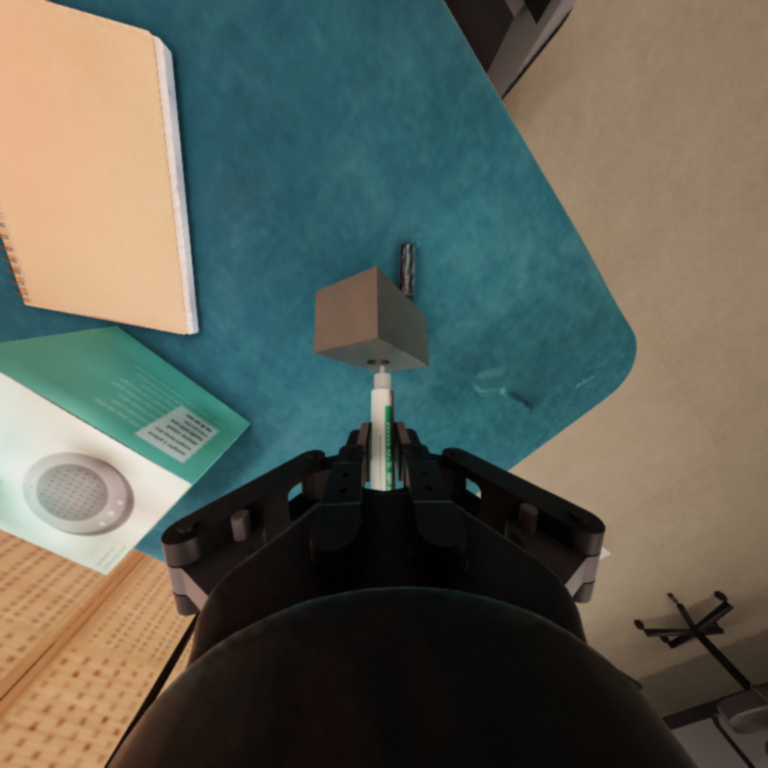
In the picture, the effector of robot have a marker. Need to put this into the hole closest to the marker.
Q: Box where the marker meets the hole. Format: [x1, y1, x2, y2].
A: [330, 330, 450, 450]
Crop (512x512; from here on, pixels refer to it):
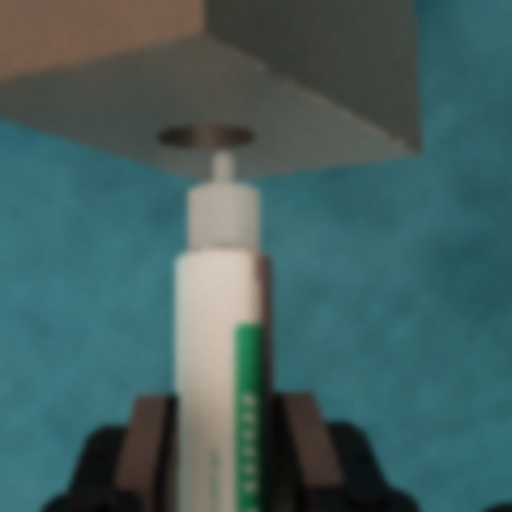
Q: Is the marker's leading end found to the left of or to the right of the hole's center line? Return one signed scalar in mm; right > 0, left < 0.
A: 2.9
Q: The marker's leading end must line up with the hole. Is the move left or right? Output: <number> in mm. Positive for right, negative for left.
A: -2.9
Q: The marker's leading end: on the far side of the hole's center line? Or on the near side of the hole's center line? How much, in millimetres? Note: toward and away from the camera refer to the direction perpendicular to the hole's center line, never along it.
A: Unclear from this view: probably between 14.0 mm to the near side and 0.0 mm. A closer look or another angle would help.
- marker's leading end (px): (222, 151)
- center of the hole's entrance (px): (206, 137)
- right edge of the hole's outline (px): (255, 137)
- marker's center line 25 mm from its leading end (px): (224, 292)
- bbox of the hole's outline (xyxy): [157, 124, 254, 149]
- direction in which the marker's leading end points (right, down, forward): [-0.01, -0.97, 0.25]
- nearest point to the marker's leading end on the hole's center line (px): (206, 155)
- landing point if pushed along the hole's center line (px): (222, 134)
